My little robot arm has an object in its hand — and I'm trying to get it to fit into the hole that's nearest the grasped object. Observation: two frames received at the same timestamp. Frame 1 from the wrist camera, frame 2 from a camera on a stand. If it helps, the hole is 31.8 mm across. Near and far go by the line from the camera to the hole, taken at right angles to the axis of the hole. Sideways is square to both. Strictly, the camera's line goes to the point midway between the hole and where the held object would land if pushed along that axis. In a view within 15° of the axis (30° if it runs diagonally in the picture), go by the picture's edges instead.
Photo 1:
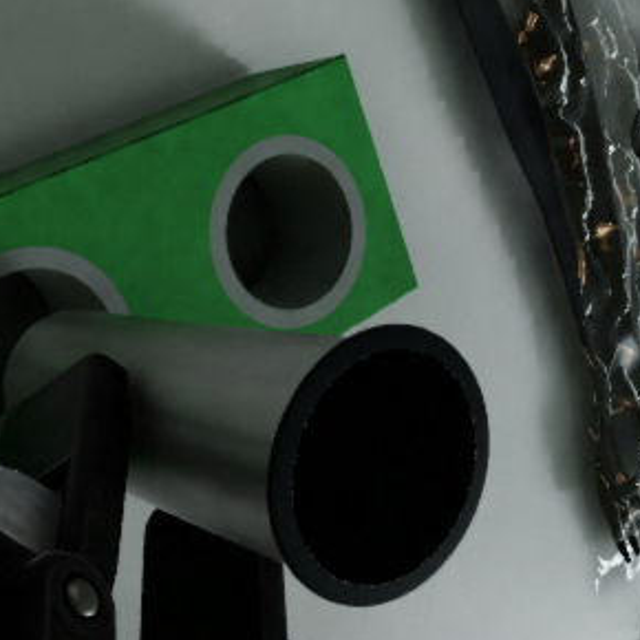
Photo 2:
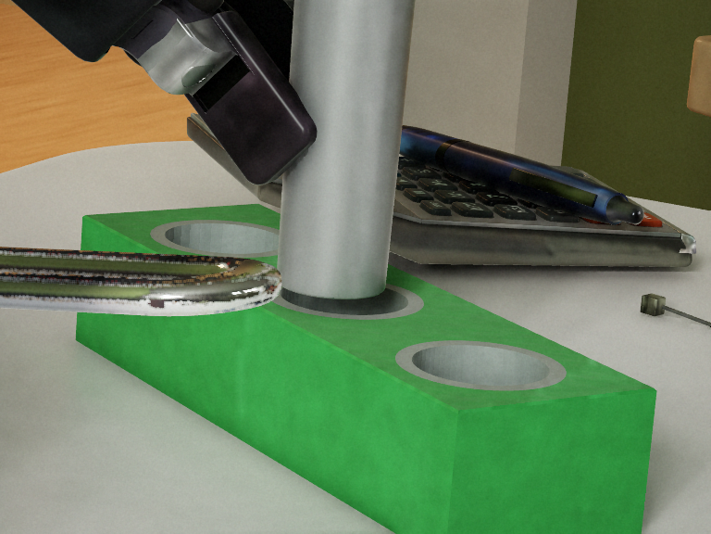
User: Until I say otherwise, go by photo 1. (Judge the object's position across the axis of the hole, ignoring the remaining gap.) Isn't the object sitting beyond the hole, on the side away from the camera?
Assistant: Yes

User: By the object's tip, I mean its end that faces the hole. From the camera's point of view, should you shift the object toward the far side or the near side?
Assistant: The near side

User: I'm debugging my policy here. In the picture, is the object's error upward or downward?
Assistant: Downward

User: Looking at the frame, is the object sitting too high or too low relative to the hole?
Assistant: Too low

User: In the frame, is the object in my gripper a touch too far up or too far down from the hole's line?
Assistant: down
